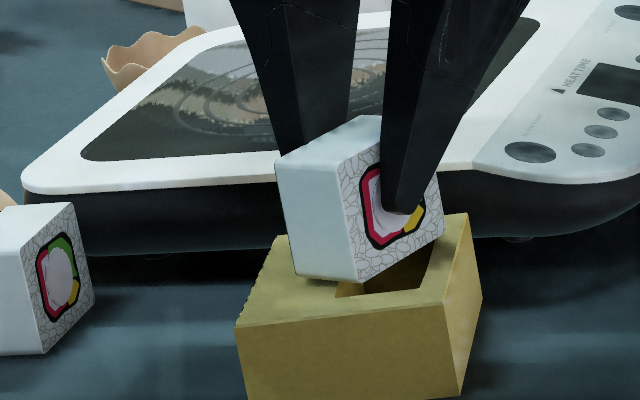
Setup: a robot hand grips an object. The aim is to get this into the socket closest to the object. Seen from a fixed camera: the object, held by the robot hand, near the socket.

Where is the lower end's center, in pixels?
[372, 255]
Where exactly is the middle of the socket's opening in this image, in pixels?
[386, 264]
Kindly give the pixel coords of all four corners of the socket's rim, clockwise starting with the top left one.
[353, 243], [437, 232], [421, 288], [332, 298]
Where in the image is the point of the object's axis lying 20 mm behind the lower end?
[357, 179]
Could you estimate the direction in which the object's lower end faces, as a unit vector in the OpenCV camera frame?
[0.18, 0.94, 0.30]
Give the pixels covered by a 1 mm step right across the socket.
4.1
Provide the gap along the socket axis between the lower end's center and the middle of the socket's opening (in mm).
1.3
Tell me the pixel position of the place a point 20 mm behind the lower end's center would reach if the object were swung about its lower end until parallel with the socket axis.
[358, 180]
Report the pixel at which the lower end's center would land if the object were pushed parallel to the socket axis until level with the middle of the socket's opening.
[373, 260]
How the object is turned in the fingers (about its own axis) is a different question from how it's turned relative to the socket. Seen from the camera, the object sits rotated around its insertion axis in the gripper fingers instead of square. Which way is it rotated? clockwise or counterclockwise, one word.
clockwise
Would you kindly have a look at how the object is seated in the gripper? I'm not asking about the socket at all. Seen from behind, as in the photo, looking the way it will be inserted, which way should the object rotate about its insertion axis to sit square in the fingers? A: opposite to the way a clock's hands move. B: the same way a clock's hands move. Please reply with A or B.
A
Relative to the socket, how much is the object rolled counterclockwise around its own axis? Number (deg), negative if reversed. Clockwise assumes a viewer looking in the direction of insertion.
-30
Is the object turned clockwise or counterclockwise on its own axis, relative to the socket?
Clockwise
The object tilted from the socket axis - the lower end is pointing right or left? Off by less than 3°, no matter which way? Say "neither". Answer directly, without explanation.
neither
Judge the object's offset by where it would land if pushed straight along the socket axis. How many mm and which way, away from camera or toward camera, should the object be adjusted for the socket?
4.6 mm toward the camera.
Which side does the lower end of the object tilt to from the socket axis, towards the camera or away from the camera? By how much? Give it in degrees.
1° towards
